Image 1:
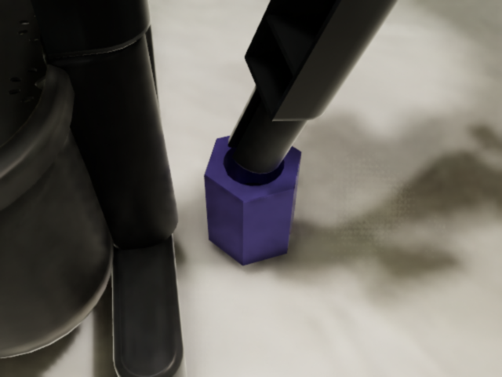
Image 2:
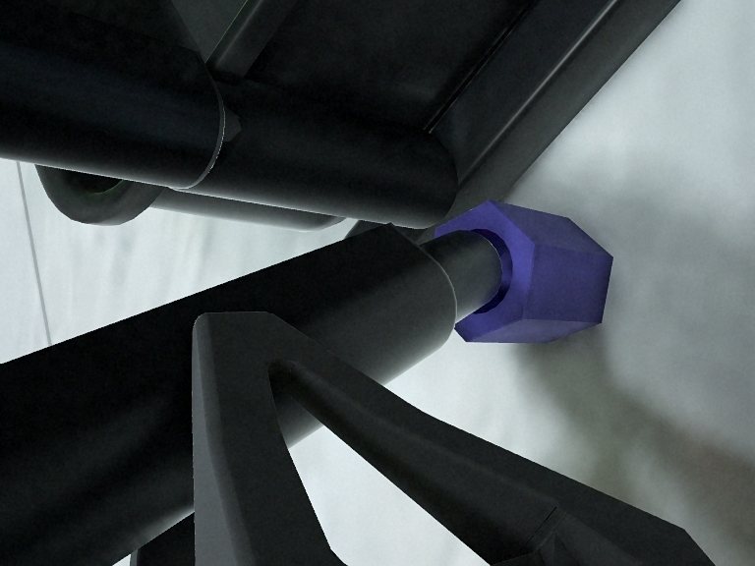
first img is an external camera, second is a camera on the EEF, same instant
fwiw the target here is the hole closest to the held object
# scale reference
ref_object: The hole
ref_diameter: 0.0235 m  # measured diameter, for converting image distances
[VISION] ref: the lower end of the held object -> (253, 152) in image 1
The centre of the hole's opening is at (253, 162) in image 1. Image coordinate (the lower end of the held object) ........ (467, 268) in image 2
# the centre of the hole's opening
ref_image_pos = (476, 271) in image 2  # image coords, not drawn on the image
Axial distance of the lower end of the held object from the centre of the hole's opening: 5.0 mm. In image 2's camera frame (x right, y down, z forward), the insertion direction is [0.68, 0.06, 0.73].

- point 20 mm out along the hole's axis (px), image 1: (254, 124)
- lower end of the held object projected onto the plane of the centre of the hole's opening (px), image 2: (478, 269)

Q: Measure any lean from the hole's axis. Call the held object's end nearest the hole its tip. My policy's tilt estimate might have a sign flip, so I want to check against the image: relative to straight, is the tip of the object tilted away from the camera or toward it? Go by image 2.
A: The tip is tilted away from the camera.

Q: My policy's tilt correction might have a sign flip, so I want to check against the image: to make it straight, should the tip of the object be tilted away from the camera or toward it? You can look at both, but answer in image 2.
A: The tip should be tilted toward the camera.

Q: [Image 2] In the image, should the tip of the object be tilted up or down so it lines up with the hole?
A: down

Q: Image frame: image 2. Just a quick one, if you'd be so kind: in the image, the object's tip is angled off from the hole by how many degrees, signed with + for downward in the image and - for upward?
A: -17°
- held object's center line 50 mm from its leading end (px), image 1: (311, 52)
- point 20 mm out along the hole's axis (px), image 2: (430, 265)
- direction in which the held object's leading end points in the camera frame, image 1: [-0.36, 0.58, 0.73]
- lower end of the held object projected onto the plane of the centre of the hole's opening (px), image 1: (253, 161)

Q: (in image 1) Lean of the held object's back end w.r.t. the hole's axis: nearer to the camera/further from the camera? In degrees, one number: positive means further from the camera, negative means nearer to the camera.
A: -1

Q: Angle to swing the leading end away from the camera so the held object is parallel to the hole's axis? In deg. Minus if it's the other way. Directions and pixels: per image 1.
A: -1
